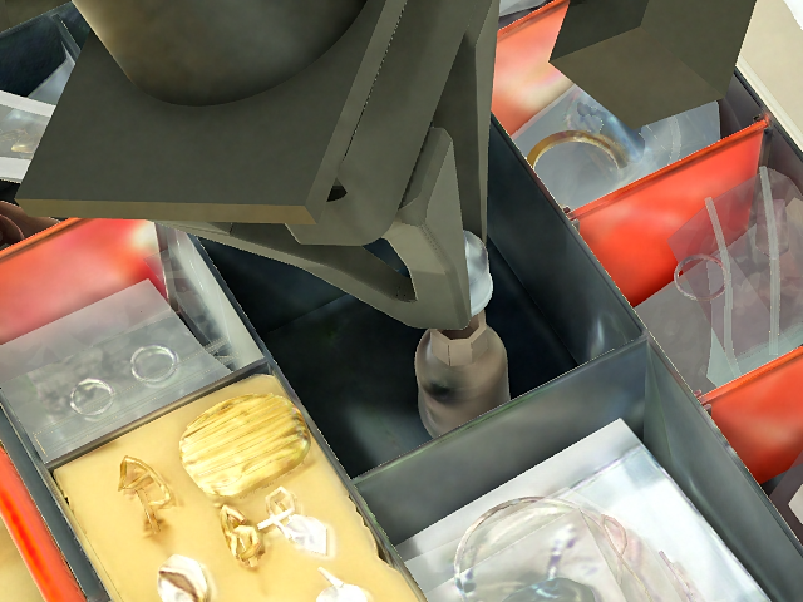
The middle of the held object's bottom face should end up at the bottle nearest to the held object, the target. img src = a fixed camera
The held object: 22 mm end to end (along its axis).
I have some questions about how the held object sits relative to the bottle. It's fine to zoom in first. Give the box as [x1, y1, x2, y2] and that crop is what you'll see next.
[380, 230, 530, 380]
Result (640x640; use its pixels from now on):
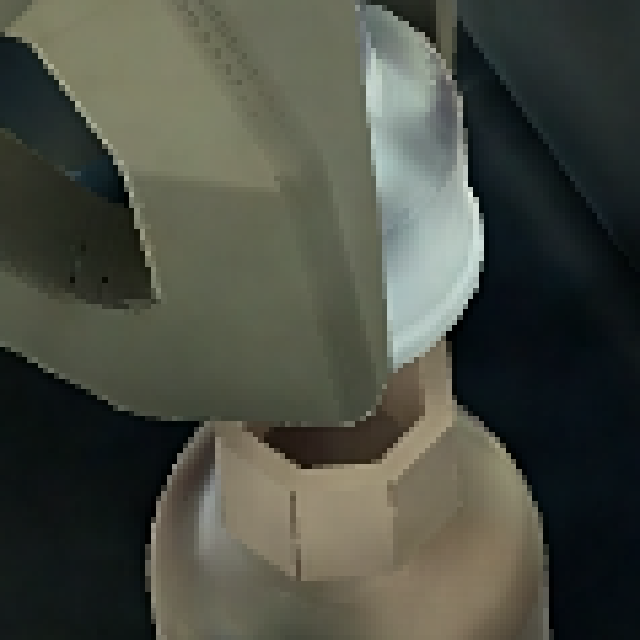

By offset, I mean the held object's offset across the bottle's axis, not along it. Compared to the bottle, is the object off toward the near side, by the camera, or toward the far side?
Toward the far side, 6.7 mm.

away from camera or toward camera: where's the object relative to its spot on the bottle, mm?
away from camera, 6.7 mm

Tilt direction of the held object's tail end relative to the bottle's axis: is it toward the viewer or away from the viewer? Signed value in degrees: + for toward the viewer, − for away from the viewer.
1

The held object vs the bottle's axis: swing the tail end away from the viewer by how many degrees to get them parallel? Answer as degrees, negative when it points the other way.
1

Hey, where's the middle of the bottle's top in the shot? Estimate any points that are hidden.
(332,389)

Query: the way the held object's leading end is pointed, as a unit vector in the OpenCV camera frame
[0.05, 0.54, 0.84]

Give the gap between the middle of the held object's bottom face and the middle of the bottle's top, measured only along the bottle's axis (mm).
2.2

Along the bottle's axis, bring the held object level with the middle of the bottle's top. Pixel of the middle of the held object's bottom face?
(315,280)
